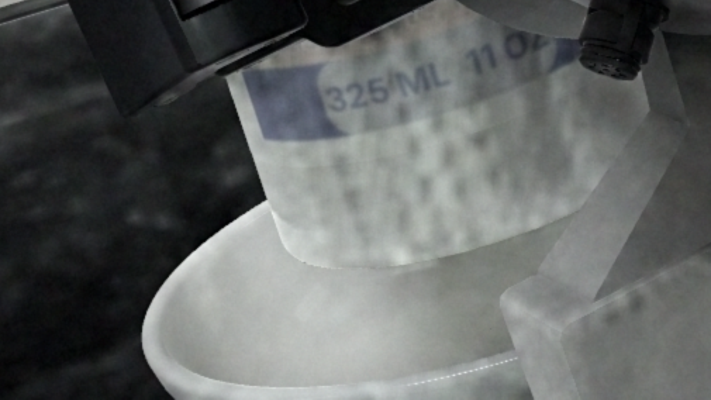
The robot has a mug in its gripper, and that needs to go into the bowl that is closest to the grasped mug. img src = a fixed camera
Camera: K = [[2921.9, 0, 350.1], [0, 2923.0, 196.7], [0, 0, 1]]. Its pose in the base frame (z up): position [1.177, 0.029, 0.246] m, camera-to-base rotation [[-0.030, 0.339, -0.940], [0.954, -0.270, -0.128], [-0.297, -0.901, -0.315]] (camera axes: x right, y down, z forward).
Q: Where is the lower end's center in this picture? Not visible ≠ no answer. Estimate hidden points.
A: (479, 185)
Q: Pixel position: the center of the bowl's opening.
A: (481, 222)
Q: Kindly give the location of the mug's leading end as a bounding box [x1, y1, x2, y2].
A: [286, 105, 676, 271]
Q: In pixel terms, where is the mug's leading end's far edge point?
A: (462, 133)
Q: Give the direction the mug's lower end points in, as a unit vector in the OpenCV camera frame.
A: [0.30, 0.91, 0.28]
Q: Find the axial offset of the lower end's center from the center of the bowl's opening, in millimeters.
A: 4
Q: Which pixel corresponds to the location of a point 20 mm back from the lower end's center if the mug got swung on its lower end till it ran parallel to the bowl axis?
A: (450, 93)
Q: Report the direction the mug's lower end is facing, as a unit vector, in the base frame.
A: [0.04, 0.01, -1.00]
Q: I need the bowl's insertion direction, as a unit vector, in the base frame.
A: [0.00, 0.00, -1.00]
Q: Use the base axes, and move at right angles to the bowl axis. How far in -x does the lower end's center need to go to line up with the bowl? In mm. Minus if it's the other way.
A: -10
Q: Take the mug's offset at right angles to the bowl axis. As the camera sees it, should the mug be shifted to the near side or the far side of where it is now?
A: the near side
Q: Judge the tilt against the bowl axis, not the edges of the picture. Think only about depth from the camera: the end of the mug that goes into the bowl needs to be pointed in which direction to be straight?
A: Away from the camera
